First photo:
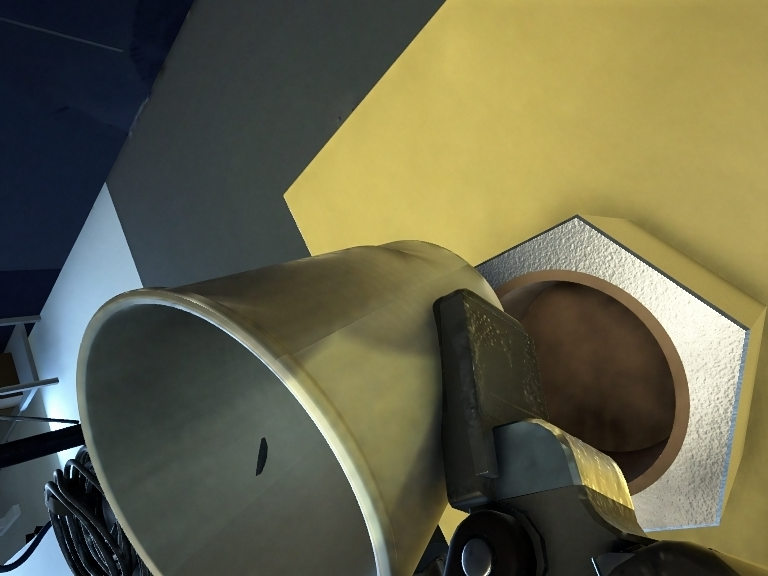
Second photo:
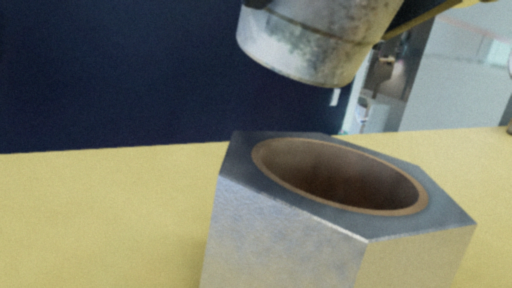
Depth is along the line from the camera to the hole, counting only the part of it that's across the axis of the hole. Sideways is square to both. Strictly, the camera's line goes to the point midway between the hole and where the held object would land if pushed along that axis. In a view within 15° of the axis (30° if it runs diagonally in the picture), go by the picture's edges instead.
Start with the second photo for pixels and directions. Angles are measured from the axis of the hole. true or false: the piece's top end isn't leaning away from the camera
true

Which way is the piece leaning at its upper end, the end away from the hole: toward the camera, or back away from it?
Toward the camera

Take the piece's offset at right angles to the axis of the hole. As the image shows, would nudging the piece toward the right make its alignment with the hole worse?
No

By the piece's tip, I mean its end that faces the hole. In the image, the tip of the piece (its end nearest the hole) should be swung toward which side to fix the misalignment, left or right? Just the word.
right

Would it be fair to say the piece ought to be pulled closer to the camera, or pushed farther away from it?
pulled

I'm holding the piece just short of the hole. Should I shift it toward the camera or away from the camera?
I should shift it toward the camera.

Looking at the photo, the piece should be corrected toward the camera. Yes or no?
Yes
